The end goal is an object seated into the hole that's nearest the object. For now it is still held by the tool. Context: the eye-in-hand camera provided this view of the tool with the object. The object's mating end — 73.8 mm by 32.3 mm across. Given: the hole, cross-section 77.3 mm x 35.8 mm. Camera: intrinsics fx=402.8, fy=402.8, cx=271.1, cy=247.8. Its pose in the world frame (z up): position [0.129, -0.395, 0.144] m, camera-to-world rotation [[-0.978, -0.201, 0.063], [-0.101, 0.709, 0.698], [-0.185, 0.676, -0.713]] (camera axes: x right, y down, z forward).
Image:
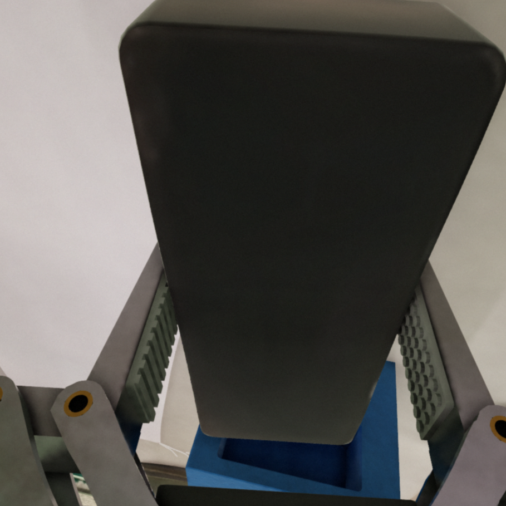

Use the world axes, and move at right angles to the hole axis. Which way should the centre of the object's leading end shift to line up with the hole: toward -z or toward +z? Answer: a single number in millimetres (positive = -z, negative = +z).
-2.9

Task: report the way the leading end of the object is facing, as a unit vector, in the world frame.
[-0.07, 1.00, 0.01]

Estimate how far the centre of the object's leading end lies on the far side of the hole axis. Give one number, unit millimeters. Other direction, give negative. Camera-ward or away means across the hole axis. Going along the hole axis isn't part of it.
1.2

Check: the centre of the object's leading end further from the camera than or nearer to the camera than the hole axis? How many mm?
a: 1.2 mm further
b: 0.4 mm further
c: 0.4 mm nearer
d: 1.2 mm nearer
a

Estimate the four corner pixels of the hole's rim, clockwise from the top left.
x=233, y=393, x=363, y=423, x=361, y=492, x=216, y=457

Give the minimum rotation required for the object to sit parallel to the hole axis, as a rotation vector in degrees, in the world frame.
[0, 0, -4]

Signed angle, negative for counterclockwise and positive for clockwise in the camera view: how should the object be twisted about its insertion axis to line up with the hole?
8°

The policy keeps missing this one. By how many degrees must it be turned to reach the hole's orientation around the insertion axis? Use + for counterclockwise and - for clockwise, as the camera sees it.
-8°

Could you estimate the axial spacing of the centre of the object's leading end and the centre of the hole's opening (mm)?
24.7

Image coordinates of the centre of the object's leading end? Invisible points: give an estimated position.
x=277, y=410

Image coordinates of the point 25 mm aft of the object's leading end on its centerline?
x=279, y=386

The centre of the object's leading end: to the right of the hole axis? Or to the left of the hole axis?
Left

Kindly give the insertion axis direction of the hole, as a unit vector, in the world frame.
[0.00, 1.00, 0.00]

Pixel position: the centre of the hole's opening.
x=293, y=439

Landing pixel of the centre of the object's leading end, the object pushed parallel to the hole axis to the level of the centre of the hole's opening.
x=272, y=429
